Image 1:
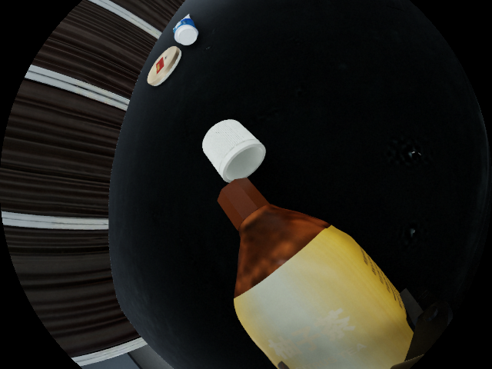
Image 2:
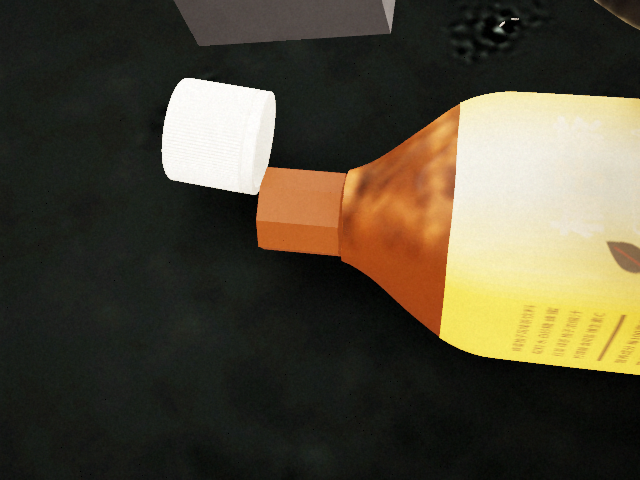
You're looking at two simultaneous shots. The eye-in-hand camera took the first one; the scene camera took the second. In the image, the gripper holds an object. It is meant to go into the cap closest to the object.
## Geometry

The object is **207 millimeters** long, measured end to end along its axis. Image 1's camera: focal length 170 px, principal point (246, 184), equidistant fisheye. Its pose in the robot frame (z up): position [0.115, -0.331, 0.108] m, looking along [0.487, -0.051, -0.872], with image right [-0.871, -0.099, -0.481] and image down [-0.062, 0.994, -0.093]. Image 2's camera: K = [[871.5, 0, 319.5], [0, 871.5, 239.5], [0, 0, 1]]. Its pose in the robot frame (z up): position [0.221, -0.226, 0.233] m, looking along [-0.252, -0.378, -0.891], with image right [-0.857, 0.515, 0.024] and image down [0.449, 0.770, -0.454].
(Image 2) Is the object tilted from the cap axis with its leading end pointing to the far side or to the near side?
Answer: Far side
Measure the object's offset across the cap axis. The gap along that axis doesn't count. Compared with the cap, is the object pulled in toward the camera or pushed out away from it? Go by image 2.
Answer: Pulled in
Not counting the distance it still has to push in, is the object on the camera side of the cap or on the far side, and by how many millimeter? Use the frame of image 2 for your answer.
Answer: On the camera side, 4.2 mm.
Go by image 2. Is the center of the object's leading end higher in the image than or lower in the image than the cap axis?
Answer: Lower
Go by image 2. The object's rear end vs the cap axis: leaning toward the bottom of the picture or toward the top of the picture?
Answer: Up
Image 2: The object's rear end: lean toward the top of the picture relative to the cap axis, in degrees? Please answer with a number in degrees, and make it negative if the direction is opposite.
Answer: 5
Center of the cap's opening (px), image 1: (245, 164)
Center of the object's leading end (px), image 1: (234, 192)
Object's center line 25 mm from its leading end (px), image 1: (259, 224)
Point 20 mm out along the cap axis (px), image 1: (267, 190)
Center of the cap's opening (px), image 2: (264, 143)
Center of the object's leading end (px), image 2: (265, 208)
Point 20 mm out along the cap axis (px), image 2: (334, 156)
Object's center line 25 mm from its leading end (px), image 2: (355, 216)
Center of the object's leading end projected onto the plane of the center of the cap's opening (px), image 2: (250, 206)
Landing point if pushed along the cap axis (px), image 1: (230, 186)
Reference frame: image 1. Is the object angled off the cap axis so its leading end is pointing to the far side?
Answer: Yes
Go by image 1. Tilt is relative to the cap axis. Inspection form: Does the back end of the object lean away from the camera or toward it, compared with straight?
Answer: The back end leans 6° toward the camera.
